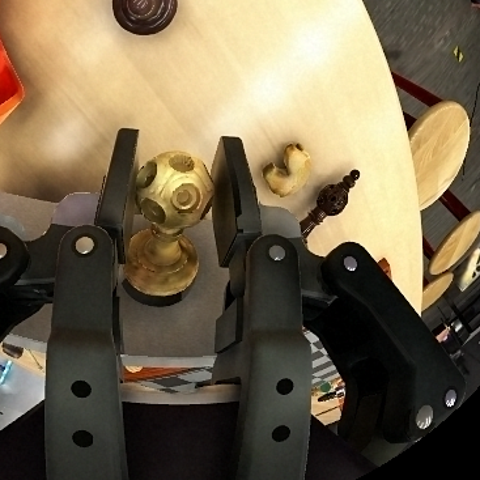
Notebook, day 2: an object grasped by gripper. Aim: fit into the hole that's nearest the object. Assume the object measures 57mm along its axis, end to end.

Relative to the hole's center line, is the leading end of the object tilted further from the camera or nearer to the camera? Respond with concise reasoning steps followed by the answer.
If it were straight, the object would be seen about 26° from end-on
It's seen about 33° from end-on
Its back end leans 33 - 26 = 7° further from the camera, so its leading end points nearer to the camera
Final answer: Nearer
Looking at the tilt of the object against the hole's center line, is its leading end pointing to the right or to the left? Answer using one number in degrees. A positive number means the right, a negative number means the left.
+3
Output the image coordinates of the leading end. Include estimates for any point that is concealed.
[159, 266]
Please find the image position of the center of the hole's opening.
[157, 271]
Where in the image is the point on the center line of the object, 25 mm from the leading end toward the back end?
[167, 230]
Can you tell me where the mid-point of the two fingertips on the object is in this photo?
[177, 153]
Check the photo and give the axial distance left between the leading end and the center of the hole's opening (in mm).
4.7
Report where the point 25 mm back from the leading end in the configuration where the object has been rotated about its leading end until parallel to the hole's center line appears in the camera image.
[168, 237]
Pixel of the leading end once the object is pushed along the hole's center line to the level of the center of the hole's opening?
[158, 270]
